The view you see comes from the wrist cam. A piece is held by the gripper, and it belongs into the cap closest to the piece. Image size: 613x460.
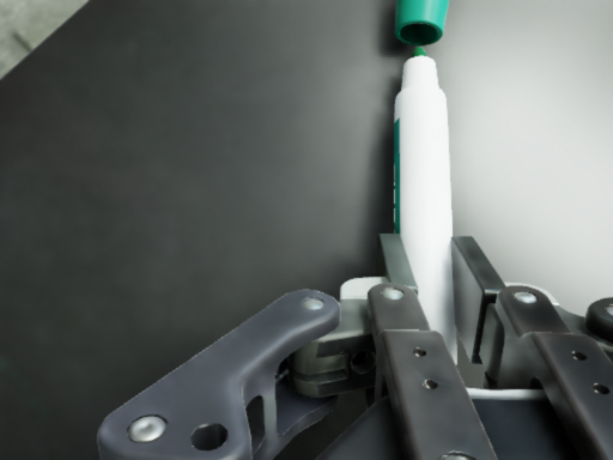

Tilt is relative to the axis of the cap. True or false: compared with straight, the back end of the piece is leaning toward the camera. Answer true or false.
true
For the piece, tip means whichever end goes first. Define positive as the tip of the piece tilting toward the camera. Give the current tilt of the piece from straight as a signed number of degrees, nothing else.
-9
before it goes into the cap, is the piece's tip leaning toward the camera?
no
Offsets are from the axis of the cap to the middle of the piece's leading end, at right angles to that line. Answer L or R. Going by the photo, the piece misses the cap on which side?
R
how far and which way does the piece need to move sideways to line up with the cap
1 mm left
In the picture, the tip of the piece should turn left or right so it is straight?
right
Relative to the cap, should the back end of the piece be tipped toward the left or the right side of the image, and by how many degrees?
Toward the left side, 8 degrees
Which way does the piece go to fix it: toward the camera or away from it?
Toward the camera, 5 mm.
